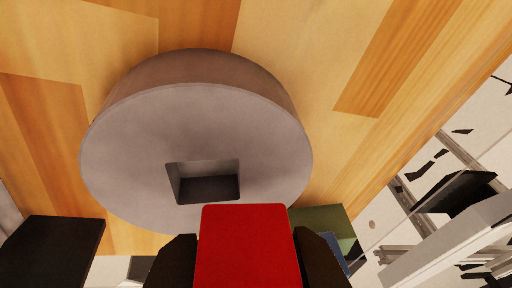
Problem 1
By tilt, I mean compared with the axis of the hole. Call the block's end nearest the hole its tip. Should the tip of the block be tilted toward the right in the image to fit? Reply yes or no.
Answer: no
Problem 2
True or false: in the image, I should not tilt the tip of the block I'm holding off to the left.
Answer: False
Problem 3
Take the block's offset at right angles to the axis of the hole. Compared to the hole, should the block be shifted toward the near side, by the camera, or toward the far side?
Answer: Toward the far side, 1 mm.
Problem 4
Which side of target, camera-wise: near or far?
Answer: Near.
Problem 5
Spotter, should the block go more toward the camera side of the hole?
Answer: No
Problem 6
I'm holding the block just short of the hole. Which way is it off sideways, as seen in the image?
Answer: Right.
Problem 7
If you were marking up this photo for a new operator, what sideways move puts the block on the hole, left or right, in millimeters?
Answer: Left, 15 mm
